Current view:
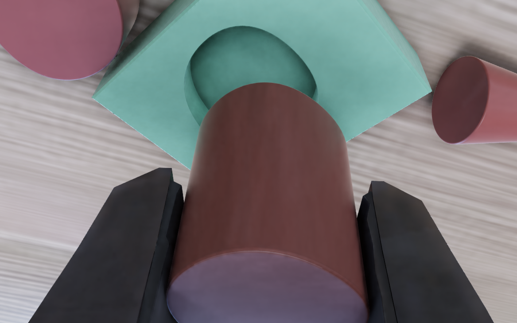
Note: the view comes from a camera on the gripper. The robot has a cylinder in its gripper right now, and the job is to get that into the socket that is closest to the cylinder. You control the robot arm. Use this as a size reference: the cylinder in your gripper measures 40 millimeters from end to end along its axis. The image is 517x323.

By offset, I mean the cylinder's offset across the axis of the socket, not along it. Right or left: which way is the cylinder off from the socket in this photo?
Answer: It's off to the right.

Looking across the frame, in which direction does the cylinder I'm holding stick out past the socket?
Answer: To the right.

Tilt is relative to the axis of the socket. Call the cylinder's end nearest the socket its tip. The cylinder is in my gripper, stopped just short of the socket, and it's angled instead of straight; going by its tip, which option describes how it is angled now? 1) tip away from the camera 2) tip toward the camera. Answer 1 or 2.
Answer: 2

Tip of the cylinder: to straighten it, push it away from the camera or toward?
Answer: Away
